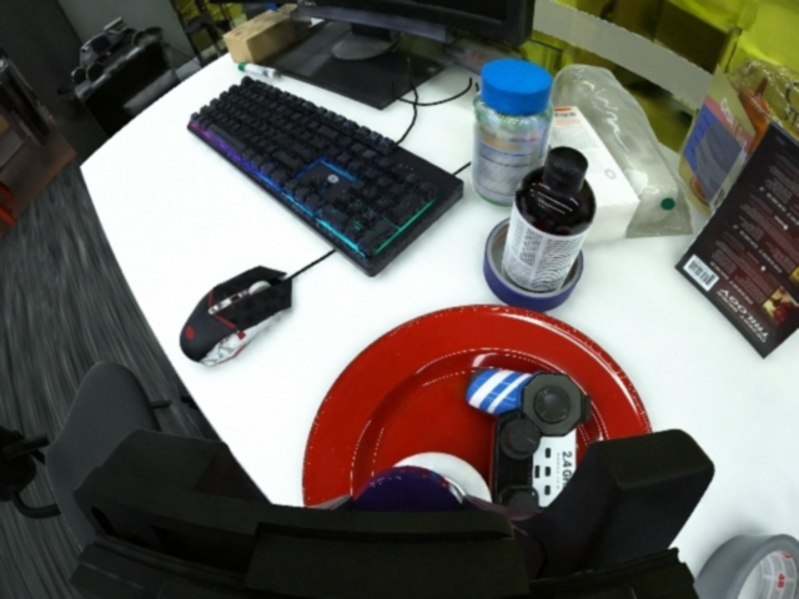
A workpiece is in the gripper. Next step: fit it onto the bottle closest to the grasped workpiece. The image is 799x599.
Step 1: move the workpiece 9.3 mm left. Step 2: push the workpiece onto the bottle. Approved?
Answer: Not yet. That move goes the wrong way. Swing the workpiece's tail end 5° left and 18° toward the top of the picture, pivoting on its leading end. Shift the workpiece 9.3 mm right. Then push it straight on.
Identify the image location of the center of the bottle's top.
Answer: x=429, y=513
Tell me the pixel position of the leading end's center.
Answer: x=407, y=516
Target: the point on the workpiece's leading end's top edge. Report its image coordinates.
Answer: x=406, y=465
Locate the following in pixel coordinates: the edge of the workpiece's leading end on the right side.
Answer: x=462, y=513
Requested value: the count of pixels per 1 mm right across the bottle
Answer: 2.2
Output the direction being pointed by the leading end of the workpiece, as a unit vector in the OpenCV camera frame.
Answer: [0.02, 0.18, 0.98]
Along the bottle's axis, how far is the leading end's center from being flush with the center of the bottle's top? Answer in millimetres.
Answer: Can't tell exactly from nearly end-on: about 0 to 16 mm. A look from the side would settle it.
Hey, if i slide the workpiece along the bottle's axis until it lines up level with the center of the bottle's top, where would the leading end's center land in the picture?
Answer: x=409, y=514
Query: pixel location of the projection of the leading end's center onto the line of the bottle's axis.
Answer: x=428, y=515
